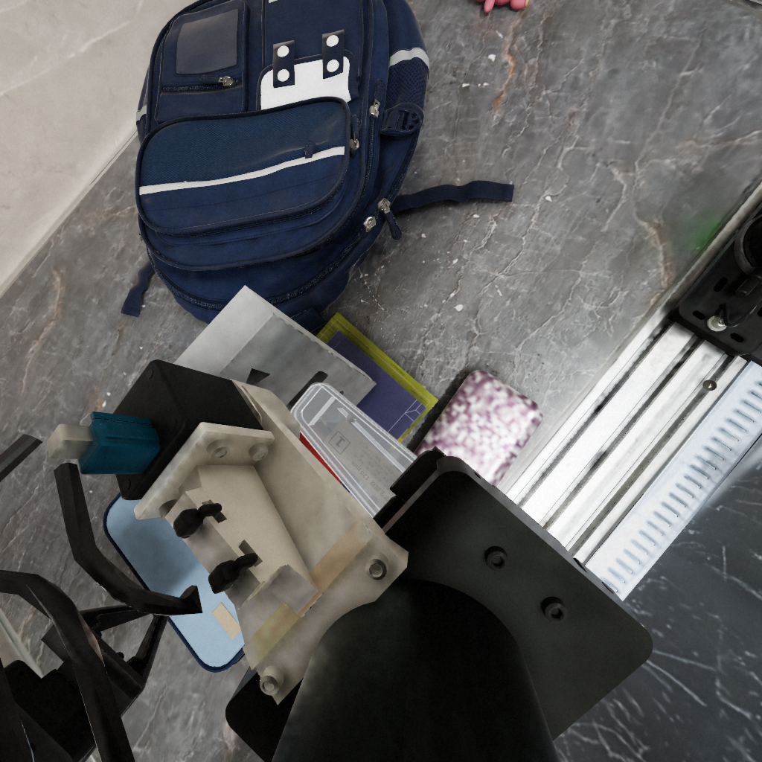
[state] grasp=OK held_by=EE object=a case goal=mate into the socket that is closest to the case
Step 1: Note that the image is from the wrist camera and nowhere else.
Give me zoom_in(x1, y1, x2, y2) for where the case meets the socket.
zoom_in(260, 320, 440, 500)
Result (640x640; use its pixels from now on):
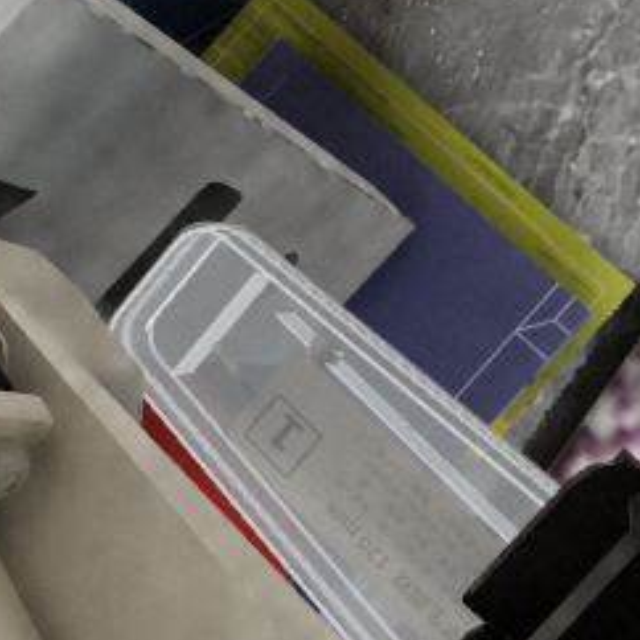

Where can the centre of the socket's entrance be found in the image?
(166, 255)

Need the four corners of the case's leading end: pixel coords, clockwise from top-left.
(187, 215), (226, 219), (138, 325), (94, 329)

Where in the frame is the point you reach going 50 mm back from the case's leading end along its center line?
(360, 471)

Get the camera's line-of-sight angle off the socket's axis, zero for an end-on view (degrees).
69°

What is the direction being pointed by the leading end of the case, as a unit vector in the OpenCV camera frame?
[-0.72, -0.66, 0.22]

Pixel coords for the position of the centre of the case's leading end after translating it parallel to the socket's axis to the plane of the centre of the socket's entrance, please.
(157, 268)

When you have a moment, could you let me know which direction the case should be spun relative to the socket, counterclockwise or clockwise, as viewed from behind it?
Clockwise

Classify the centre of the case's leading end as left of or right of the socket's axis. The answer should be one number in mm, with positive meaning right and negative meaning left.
-2.7

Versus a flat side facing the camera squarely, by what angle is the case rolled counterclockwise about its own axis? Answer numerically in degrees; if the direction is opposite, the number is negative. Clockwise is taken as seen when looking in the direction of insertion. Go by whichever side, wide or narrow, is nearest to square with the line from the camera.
19

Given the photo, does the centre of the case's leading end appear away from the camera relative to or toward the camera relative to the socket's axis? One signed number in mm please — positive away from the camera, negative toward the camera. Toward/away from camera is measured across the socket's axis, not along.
1.6

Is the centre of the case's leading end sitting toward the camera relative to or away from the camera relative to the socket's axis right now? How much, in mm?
Away, 1.6 mm

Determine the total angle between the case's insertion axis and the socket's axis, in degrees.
1°
